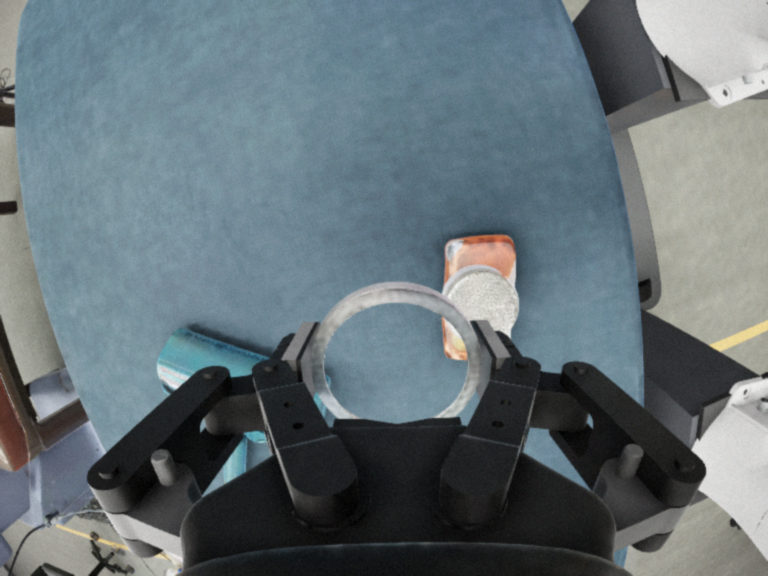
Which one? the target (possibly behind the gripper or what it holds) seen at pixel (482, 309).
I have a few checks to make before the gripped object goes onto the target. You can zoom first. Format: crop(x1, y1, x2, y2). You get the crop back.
crop(180, 140, 570, 530)
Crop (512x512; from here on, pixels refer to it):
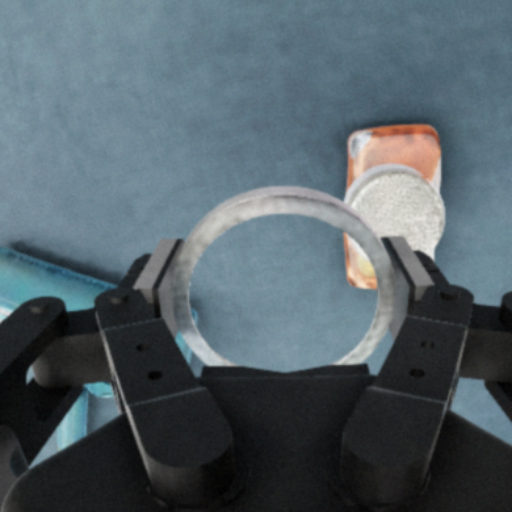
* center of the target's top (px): (396, 222)
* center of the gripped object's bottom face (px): (283, 290)
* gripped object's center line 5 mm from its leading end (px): (283, 299)
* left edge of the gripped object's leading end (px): (175, 289)
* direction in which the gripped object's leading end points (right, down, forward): [0.02, -0.29, 0.96]
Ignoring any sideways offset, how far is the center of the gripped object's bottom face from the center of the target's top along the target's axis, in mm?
Can't tell exactly at this size: roughly 117 to 147 mm. A closer look would help.
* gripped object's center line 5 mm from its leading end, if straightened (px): (281, 297)
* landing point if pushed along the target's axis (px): (304, 193)
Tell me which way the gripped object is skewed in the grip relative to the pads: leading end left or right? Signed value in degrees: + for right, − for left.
0.1
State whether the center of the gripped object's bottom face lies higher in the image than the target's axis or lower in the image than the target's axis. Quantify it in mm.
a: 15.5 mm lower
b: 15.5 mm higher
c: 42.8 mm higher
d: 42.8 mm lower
b
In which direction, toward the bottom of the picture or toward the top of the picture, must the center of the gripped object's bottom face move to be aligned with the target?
down
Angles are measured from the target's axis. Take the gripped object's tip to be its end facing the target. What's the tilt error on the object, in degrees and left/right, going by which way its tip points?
5.2° left
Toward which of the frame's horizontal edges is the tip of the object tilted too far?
Toward the top edge
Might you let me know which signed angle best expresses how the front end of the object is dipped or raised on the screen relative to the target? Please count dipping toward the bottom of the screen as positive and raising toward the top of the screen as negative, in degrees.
-5.1°
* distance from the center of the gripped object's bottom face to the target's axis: 54.7 mm
